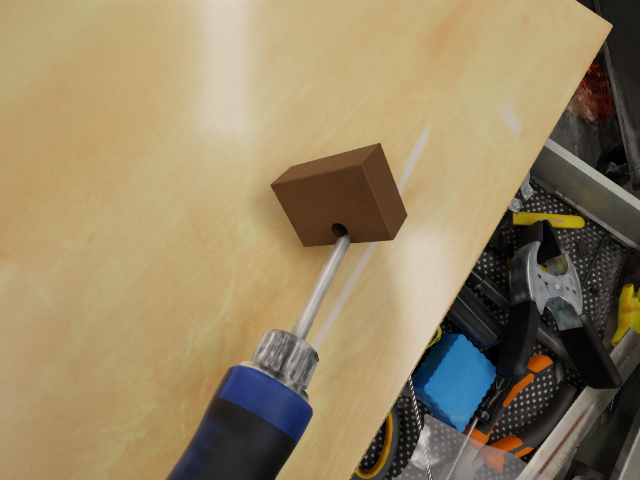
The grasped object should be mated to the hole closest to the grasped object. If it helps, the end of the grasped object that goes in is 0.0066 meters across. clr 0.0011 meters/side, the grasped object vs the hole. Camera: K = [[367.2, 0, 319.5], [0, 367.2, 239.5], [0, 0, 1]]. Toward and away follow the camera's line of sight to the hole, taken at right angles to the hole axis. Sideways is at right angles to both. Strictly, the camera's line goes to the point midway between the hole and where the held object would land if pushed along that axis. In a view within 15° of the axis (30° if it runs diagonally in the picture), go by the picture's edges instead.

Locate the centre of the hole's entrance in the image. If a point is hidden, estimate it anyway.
(339, 230)

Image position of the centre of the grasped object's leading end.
(346, 236)

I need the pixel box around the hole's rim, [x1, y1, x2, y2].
[331, 223, 347, 237]

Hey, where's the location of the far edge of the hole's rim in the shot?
(336, 235)

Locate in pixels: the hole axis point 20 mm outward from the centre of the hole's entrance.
(320, 256)

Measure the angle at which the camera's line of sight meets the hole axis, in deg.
46 degrees

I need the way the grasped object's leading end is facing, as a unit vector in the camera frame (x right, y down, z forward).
[0.42, -0.72, 0.55]

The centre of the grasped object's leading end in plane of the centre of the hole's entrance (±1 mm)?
yes

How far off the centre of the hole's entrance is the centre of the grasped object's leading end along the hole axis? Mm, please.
0.9 mm

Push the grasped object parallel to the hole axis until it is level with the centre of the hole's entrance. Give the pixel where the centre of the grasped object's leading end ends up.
(347, 235)

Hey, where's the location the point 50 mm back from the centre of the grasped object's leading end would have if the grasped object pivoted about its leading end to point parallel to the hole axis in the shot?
(292, 311)

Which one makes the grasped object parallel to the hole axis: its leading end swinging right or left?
right

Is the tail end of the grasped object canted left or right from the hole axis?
right

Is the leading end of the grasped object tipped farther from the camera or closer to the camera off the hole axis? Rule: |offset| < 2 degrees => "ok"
closer

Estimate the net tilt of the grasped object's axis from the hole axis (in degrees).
10 degrees
